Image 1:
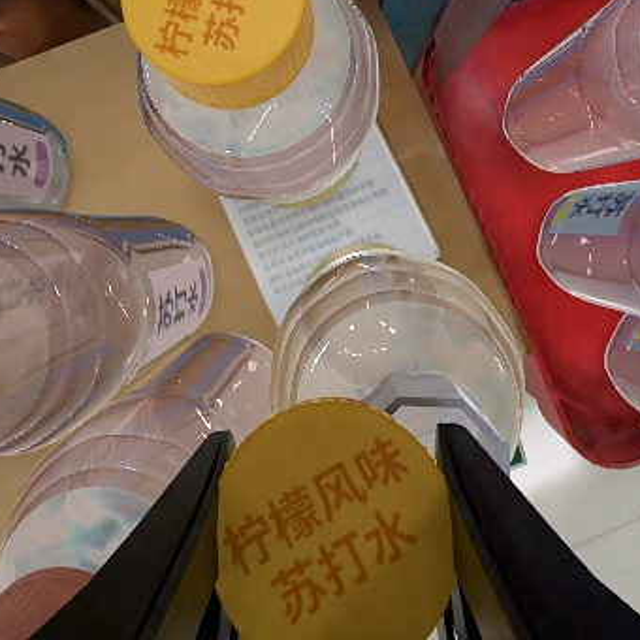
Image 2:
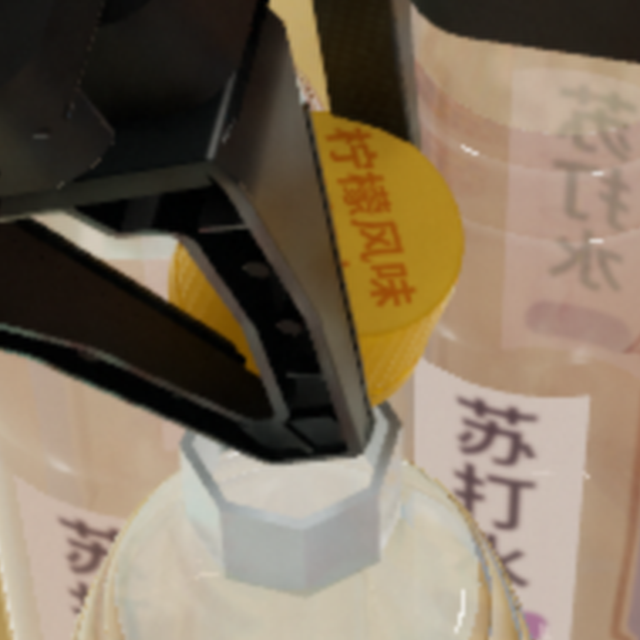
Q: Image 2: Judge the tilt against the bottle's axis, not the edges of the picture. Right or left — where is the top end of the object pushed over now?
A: It is pushed over to the right.
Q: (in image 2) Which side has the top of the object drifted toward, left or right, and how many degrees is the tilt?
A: Right, 15°
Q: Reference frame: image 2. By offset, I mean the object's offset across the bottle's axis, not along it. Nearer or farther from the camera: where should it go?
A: nearer
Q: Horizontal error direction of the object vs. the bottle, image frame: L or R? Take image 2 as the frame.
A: R
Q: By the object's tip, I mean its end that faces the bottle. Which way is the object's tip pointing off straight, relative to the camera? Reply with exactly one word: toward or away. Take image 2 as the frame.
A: away
